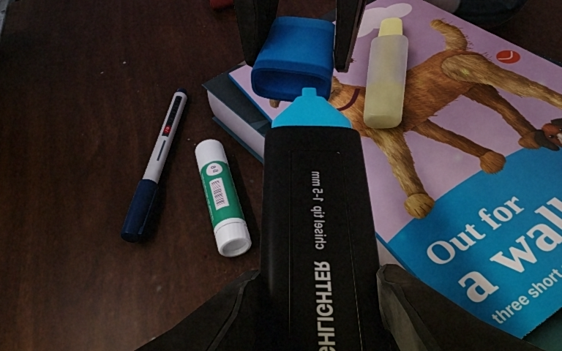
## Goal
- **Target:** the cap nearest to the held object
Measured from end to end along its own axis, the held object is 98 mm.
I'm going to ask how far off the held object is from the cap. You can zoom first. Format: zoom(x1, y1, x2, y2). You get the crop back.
zoom(190, 10, 420, 240)
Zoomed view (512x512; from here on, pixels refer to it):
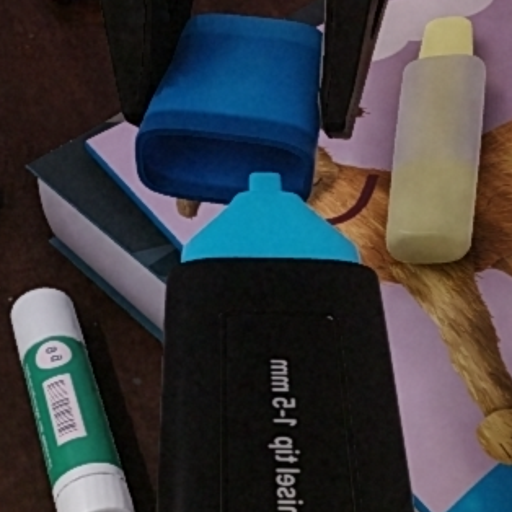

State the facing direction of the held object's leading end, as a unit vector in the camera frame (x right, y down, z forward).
[0.01, -0.75, 0.66]

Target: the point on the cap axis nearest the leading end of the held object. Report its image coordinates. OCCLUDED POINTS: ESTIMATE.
(221,175)

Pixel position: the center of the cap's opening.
(222,170)

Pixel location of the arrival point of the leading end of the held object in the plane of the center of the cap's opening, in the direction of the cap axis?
(265,170)

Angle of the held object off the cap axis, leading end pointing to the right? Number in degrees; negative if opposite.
-9

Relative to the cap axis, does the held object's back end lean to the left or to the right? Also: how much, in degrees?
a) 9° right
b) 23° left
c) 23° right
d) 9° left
a

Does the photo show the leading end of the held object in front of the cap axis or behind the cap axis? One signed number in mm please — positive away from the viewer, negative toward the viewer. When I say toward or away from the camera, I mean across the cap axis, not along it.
-1.9

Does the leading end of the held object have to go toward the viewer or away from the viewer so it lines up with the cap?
away

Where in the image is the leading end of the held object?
(264,175)

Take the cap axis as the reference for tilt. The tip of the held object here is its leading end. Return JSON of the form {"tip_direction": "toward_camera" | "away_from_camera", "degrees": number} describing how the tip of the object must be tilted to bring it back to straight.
{"tip_direction": "toward_camera", "degrees": 5}

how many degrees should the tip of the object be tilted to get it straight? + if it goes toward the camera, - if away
+5°

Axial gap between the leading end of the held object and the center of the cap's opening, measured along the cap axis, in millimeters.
1.2 mm

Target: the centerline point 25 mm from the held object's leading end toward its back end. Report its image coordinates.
(271,295)

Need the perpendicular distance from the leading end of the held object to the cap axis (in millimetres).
6.5
